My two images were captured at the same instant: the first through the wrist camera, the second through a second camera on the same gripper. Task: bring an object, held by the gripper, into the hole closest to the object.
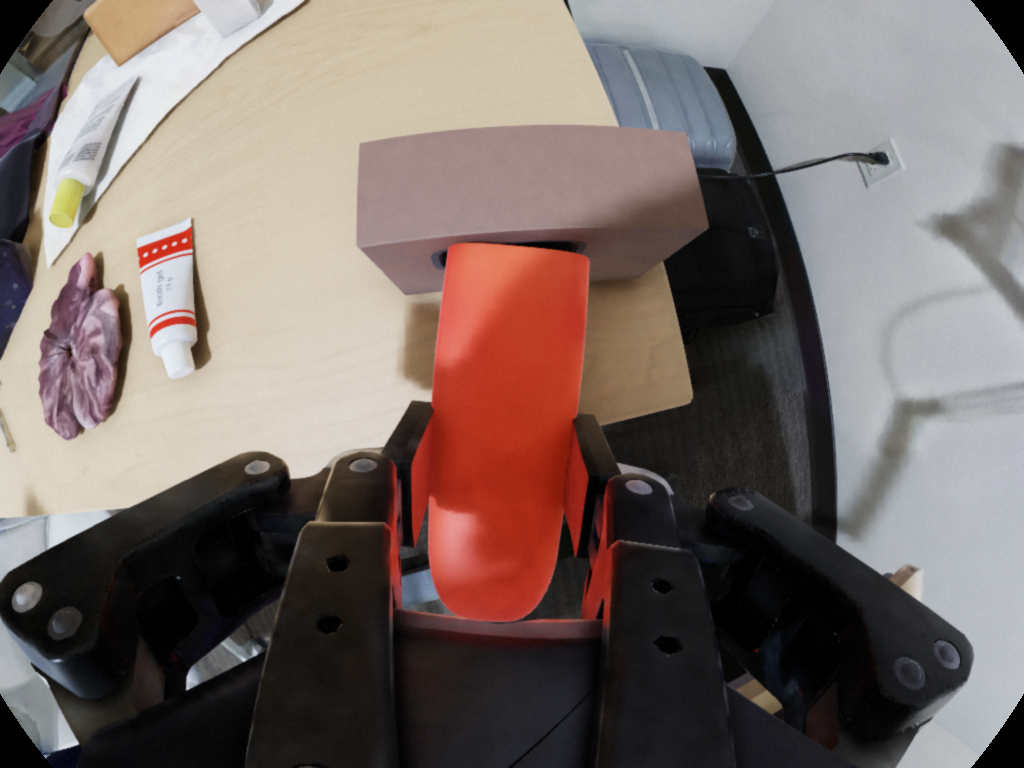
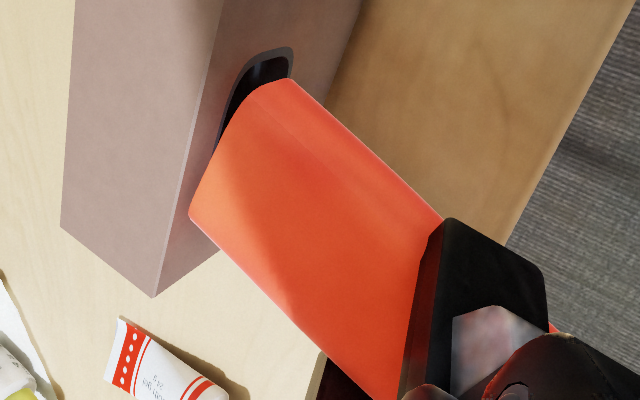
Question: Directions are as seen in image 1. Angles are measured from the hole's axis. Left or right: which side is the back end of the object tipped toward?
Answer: Left
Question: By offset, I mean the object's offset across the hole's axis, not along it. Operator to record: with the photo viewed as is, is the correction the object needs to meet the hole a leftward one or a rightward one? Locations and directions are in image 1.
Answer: Leftward
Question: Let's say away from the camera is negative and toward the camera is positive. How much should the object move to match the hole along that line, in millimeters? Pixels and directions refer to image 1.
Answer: -8.4 mm
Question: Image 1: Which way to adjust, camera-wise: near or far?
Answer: Far.
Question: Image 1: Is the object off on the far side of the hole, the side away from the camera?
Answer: No
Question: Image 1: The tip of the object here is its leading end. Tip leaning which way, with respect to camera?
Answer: Away from the camera.
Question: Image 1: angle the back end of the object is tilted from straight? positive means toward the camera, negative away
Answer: +3°
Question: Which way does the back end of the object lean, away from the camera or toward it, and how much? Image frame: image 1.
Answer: Toward the camera, 3 degrees.
